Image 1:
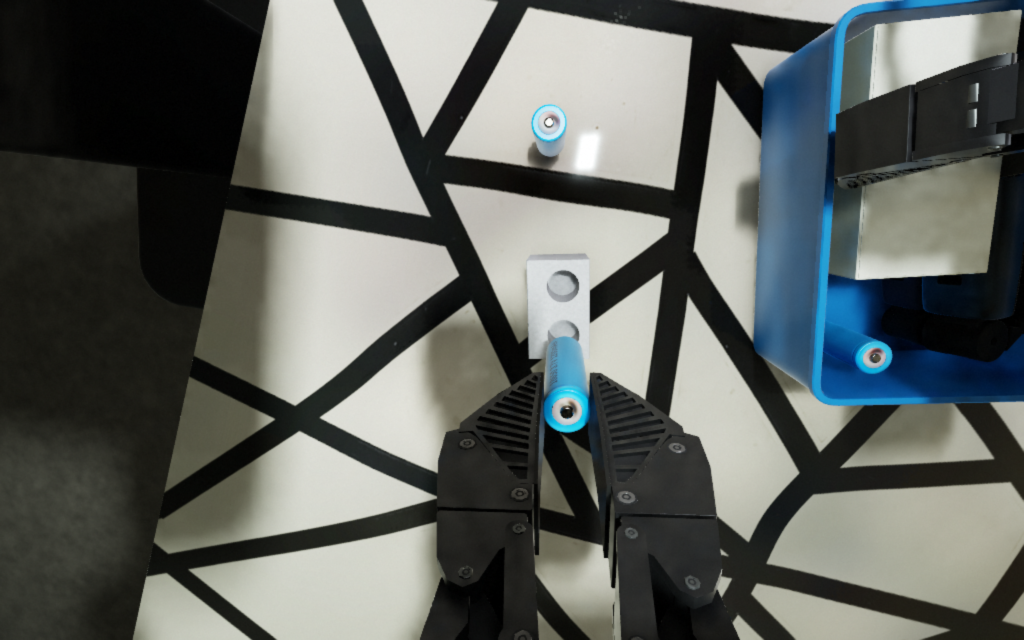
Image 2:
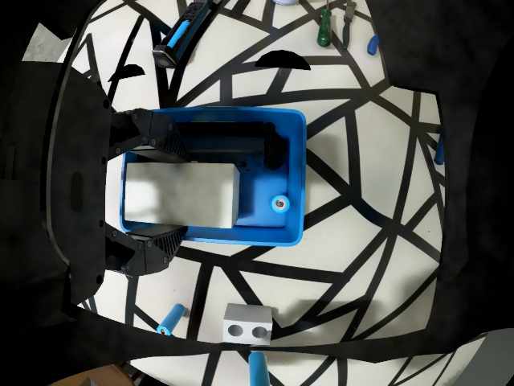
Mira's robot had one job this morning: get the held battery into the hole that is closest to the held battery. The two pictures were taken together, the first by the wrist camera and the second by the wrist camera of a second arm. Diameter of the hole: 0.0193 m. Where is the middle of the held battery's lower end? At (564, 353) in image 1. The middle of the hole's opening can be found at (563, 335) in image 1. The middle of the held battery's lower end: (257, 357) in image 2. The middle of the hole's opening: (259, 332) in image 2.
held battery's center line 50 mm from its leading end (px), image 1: (566, 393)
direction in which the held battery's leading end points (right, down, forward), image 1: [0.09, -0.27, 0.96]
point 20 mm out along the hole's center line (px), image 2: (259, 341)
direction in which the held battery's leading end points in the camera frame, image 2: [-0.06, 0.01, 1.00]
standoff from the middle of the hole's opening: 49 mm
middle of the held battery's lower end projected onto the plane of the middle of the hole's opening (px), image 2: (257, 332)
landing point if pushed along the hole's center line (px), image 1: (563, 331)
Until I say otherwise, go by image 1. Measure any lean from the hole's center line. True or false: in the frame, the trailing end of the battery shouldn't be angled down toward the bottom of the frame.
True
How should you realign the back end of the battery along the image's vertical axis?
Tilt it up
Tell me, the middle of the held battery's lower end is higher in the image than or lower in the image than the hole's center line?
higher
